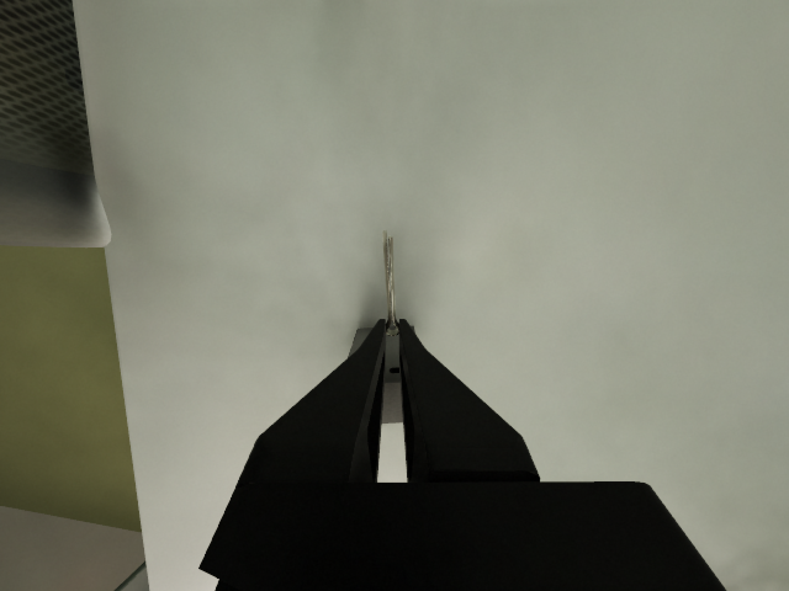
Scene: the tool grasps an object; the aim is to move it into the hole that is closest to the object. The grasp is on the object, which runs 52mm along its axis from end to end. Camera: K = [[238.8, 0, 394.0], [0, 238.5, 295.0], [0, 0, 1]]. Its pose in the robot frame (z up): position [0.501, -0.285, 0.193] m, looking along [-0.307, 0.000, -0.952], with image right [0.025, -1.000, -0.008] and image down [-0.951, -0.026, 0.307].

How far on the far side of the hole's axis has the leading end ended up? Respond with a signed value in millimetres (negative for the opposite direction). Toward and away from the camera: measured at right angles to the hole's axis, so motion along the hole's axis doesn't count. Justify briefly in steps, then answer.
Leading end at (392,335), hole at (398,370)
Gap along the axis ≈ 19.4 mm
Pushed straight in, it lands at (394,368)
Its miss has a component of 2.0 px away from the camera
Scale that way ≈ 1.16 px/mm
Offset = 2.0 / 1.16 = 1.7 mm
Final answer: 1.7
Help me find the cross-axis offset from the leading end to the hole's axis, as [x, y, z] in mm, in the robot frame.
[0.1, -1.8, 1.6]
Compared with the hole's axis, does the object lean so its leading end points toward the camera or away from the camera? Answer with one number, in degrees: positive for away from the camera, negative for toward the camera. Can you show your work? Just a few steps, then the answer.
If it were straight, the object would be seen about 63° from end-on
It's seen about 48° from end-on
Its rear end leans 63 - 48 = 15° toward the camera, so its leading end points away from the camera
Final answer: 15
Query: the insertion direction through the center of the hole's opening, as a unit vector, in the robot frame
[-1.00, -0.08, 0.00]
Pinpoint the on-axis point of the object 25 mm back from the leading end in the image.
(390,292)
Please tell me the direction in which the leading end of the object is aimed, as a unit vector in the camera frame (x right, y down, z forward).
[0.03, 0.85, 0.53]
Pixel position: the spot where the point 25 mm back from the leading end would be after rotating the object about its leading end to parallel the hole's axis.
(389,286)
